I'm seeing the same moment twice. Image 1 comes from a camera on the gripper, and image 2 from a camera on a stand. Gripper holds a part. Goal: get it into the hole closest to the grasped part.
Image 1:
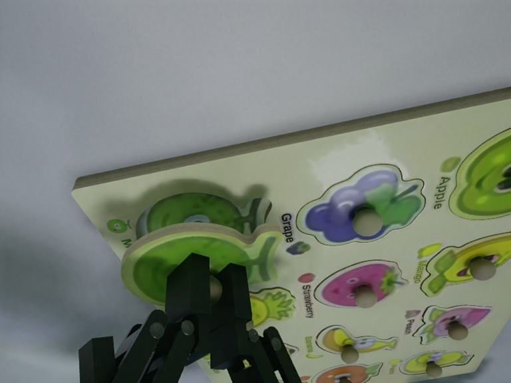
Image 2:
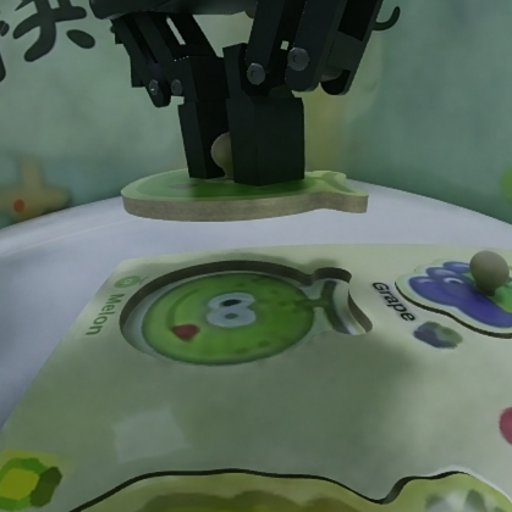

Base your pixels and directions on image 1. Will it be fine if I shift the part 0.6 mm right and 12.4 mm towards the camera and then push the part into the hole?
No. That move goes the wrong way. Swing the part's back end 4° left and 4° towards the camera, pivoting on its leading end. Move the part 0.6 mm right and 12.4 mm away from the camera. Then guide it straight in.

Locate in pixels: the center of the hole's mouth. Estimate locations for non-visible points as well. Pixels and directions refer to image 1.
(209, 233)

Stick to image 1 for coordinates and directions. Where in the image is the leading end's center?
(208, 261)

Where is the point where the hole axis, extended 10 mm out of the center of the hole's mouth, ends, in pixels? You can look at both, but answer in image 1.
(209, 251)

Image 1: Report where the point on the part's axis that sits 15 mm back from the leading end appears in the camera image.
(211, 297)

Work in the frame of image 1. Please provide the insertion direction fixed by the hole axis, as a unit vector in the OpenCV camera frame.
[-0.11, -0.69, 0.72]

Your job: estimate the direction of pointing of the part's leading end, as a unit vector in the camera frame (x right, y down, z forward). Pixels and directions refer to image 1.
[-0.17, -0.73, 0.66]

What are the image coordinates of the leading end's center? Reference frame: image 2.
(249, 190)

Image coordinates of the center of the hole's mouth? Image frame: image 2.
(249, 294)

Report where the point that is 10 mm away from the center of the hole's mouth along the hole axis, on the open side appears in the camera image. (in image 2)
(247, 256)

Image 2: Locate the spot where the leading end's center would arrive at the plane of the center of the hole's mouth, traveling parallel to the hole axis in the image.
(255, 276)

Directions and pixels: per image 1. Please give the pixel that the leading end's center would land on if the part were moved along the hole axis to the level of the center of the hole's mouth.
(207, 215)
